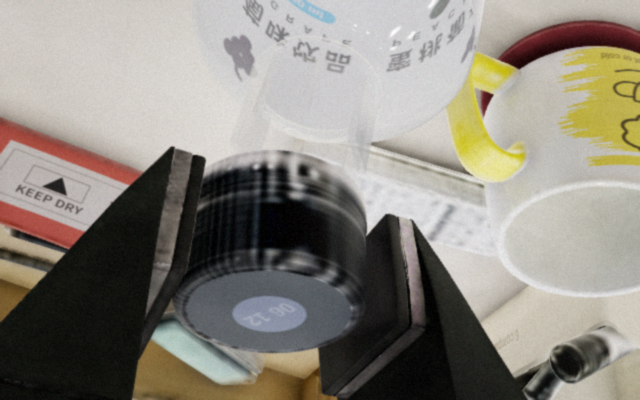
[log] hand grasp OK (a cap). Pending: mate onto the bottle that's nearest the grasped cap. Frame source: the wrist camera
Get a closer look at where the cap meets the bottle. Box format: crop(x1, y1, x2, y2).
crop(100, 40, 460, 400)
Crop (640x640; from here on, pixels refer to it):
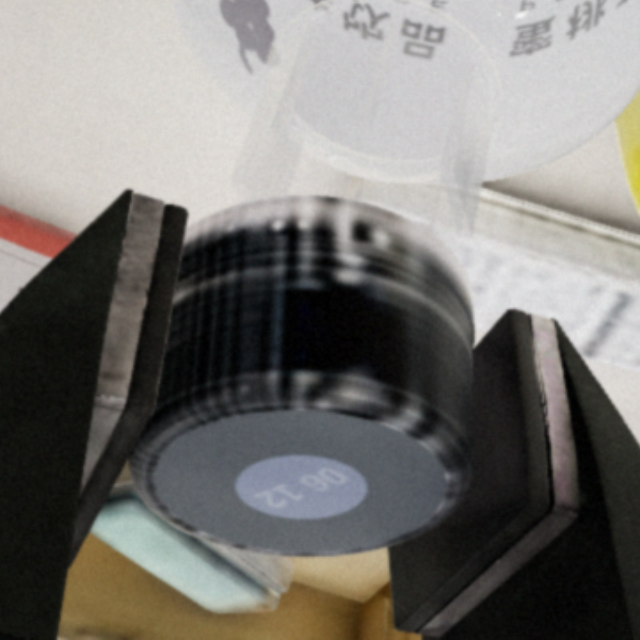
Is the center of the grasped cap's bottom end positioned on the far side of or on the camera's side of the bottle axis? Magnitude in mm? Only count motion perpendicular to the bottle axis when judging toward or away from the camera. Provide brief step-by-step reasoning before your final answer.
Leading end at (309, 303), bottle at (350, 210)
Gap along the axis ≈ 14.7 mm
Pushed straight on, it lands at (339, 196)
Its miss has a component of 9.9 px towards the camera
Scale that way ≈ 6.36 px/mm
Offset = 9.9 / 6.36 = 1.6 mm
Answer: camera's side, 1.6 mm
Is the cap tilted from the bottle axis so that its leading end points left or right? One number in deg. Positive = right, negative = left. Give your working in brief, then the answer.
Leading end at (309, 303)
20 mm back along its center line: (300, 485)
If it were straight, that would be at (259, 479)
The difference has a component of 41.6 px right
At about 11.51 px/mm, that's 41.6 / 11.51 = 3.6 mm
Its rear end leans asin(3.6 / 20) = 10° that way, so its leading end points left
Answer: -10
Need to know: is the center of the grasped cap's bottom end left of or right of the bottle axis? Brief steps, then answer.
Leading end at (309, 303), bottle at (350, 210)
Gap along the axis ≈ 14.7 mm
Pushed straight on, it lands at (339, 196)
Its miss has a component of 13.7 px left
Scale that way ≈ 9.44 px/mm
Offset = 13.7 / 9.44 = 1.5 mm
Answer: left
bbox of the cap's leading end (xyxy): [145, 192, 472, 392]
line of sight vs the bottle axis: 48°
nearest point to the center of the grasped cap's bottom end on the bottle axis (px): (321, 316)
